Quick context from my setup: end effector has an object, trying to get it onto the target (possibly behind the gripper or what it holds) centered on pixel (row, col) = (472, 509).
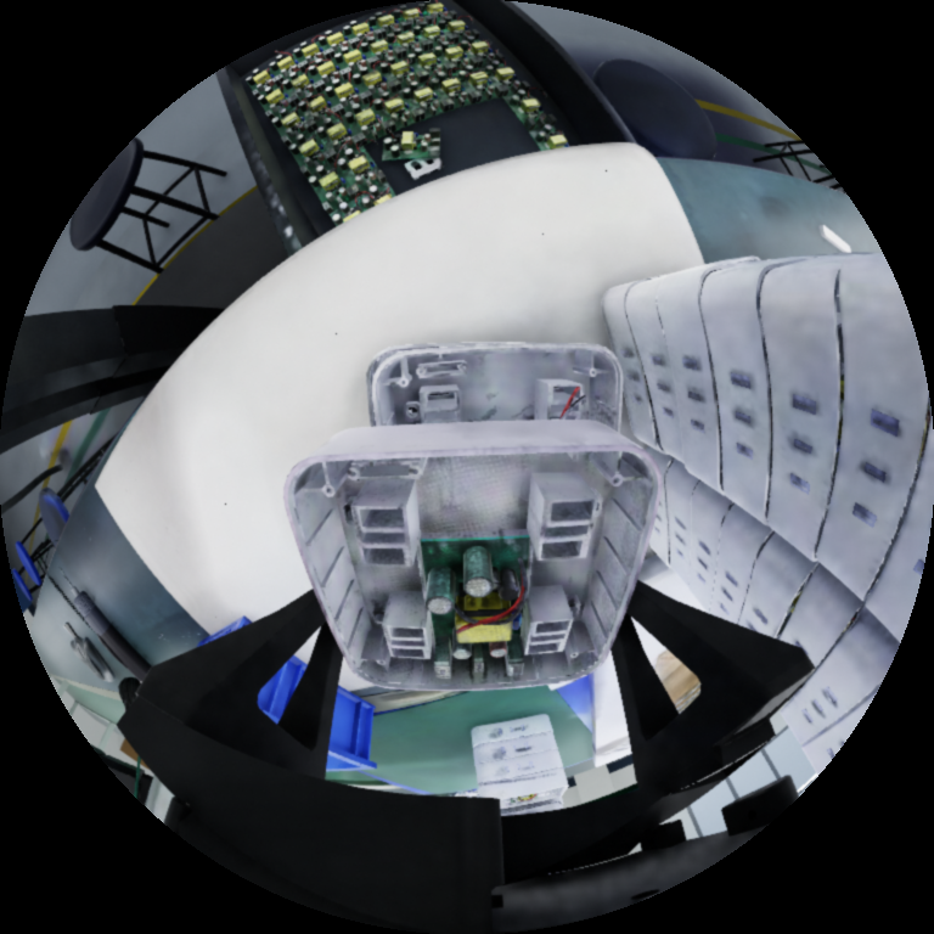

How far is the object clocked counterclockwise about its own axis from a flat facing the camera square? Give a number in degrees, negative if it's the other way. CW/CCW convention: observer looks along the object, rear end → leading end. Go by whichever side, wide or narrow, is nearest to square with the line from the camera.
-1

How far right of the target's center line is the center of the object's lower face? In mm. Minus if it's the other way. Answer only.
-21.2

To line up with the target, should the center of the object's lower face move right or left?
Right

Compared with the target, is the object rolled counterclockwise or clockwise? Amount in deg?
Clockwise, 1°

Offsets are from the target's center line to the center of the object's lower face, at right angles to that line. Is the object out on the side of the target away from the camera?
Yes

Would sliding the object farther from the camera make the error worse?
Yes

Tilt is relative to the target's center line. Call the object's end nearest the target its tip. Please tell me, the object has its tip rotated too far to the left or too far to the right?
Too far to the right.

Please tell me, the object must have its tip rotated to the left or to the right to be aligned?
To the left.

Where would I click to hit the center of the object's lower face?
[475, 558]

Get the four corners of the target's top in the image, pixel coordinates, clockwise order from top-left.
[365, 354], [625, 344], [603, 553], [403, 580]

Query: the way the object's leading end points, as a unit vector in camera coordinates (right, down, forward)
[-0.01, -0.37, 0.93]

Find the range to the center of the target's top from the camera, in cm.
12.2 cm

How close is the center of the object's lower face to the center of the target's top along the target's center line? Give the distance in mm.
23.7 mm

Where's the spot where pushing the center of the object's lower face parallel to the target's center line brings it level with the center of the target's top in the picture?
[468, 522]
